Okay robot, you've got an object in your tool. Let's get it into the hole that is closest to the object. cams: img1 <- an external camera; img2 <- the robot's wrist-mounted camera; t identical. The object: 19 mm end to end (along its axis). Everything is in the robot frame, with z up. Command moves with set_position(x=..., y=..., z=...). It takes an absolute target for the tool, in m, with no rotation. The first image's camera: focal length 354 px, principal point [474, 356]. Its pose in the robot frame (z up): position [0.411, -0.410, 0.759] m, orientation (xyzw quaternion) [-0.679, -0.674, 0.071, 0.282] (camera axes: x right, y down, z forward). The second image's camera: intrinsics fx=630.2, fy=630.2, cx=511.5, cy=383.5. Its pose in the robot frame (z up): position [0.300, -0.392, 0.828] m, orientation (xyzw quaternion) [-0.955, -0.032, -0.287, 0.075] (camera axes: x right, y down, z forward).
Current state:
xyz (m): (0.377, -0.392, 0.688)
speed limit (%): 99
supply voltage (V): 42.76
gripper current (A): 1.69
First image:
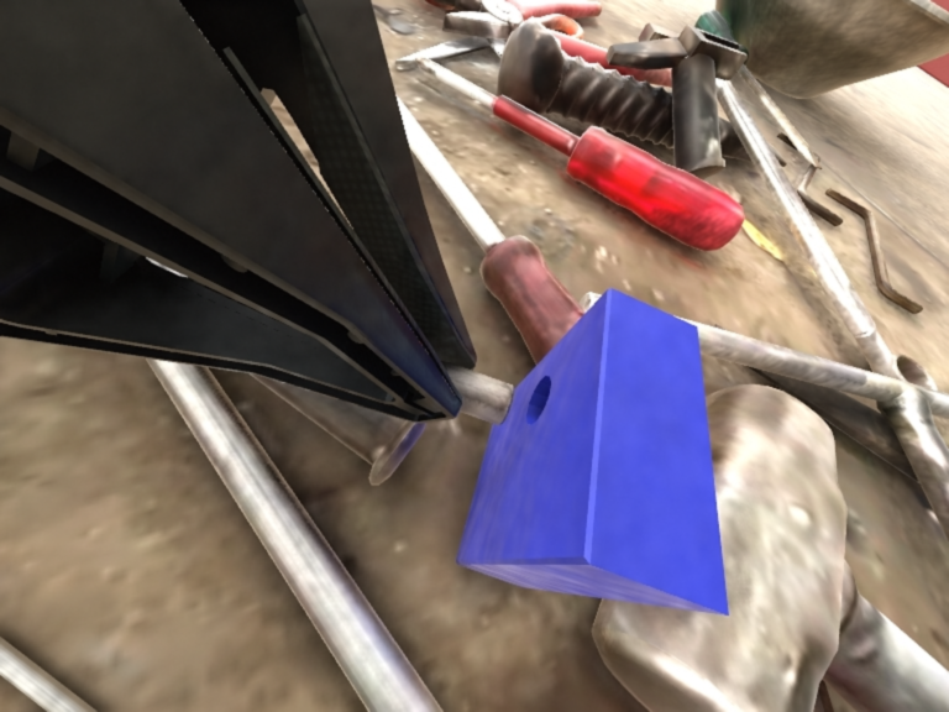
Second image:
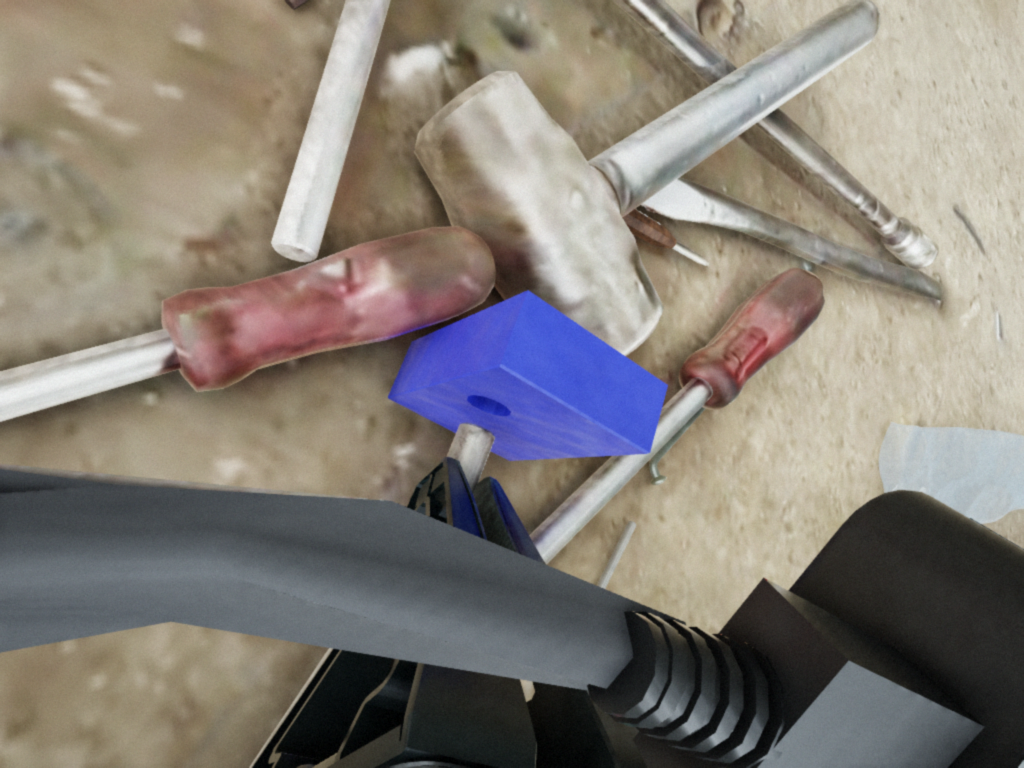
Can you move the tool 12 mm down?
set_position(x=0.377, y=-0.392, z=0.676)
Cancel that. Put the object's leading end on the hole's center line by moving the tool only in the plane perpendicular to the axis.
set_position(x=0.375, y=-0.391, z=0.693)
